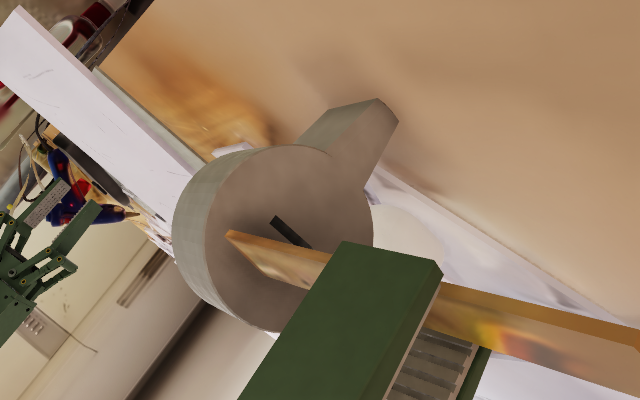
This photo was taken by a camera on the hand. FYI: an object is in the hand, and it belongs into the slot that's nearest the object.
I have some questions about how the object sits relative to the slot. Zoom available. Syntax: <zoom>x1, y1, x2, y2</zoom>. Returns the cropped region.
<zoom>80, 90, 360, 370</zoom>
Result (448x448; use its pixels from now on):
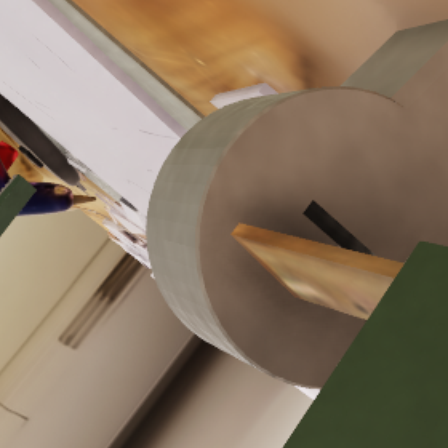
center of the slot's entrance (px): (343, 238)
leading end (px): (265, 260)
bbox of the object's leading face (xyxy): [230, 222, 298, 295]
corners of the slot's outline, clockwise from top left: (313, 199), (383, 262), (373, 275), (302, 213)
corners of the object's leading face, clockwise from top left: (239, 222), (298, 284), (291, 295), (230, 234)
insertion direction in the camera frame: [-0.47, -0.02, 0.88]
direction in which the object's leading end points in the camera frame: [-0.72, -0.12, 0.69]
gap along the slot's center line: 13 mm
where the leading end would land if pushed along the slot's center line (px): (241, 253)
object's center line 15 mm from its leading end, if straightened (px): (300, 269)
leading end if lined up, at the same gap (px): (373, 243)
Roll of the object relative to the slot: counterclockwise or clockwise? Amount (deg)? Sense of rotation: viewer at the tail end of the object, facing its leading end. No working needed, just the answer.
1 degree clockwise
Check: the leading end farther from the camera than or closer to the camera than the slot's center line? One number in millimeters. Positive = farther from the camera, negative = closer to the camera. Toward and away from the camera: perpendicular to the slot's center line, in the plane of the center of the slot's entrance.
-20
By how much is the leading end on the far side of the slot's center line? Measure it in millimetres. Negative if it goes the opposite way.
-20
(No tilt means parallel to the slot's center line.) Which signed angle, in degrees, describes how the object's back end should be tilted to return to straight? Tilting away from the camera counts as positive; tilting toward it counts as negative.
-19°
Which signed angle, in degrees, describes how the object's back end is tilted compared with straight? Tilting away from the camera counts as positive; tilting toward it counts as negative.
+19°
